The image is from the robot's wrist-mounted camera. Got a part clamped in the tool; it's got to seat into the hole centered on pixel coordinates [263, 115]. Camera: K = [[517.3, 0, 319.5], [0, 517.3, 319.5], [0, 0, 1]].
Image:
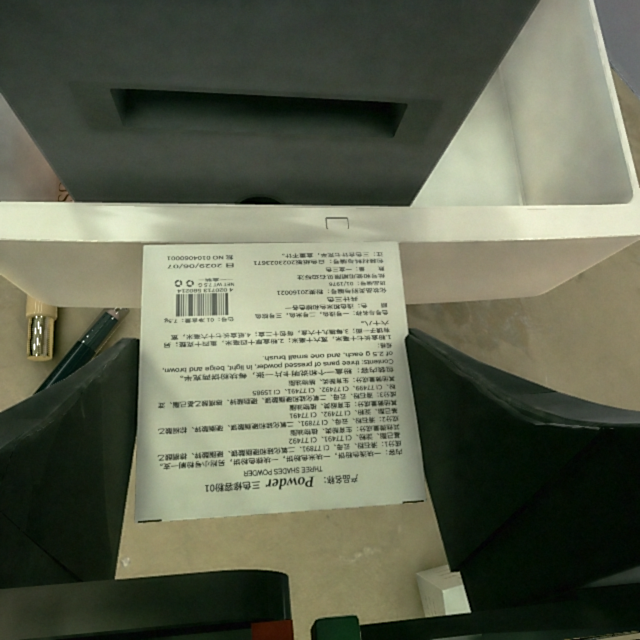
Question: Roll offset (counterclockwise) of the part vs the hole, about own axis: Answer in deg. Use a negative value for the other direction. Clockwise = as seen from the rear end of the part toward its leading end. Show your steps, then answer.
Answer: Across its leading end, its midline runs from [148, 254] to [393, 250]
Matched to the hole, that would run from [147, 252] to [392, 251]
So it's rolled about 2° counterclockwise
So: 2

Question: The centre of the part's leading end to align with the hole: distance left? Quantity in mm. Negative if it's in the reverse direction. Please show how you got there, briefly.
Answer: Leading end at [273, 251], hole at [263, 115]
Gap along the axis ≈ 28.8 mm
Pushed straight in, it lands at [272, 170]
Its miss has a component of 7.0 px right
Scale that way ≈ 3.31 px/mm
Offset = 7.0 / 3.31 = 2.1 mm
So: 2.1

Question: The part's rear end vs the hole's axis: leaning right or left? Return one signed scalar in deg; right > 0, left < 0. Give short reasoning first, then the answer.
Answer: Leading end at [273, 251]
50 mm back along its center line: [280, 411]
If it were straight, that would be at [277, 411]
The difference has a component of 2.9 px right
At about 3.45 px/mm, that's 2.9 / 3.45 = 0.8 mm
Its rear end leans asin(0.8 / 50) = 1° that way, so its leading end points left
So: 1

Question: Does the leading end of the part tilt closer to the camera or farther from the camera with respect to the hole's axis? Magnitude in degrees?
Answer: farther, 1°

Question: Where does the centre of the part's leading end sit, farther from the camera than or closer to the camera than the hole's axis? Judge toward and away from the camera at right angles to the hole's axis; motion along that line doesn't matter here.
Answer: farther

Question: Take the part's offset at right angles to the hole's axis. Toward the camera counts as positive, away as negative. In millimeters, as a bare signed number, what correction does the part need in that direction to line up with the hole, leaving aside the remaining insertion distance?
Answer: 28.7

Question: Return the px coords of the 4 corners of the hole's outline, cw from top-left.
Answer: [108, 87], [409, 102], [393, 138], [123, 126]

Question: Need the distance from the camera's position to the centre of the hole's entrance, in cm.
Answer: 15.5 cm

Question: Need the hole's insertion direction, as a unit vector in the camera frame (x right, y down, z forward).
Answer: [-0.04, -0.97, 0.26]

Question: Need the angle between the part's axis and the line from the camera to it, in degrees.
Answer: 67°

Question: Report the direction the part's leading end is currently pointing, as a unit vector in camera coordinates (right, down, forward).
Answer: [-0.06, -0.96, 0.27]

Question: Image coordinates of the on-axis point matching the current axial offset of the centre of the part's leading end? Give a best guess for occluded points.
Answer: [265, 209]

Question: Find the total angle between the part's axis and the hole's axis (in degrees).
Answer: 1°
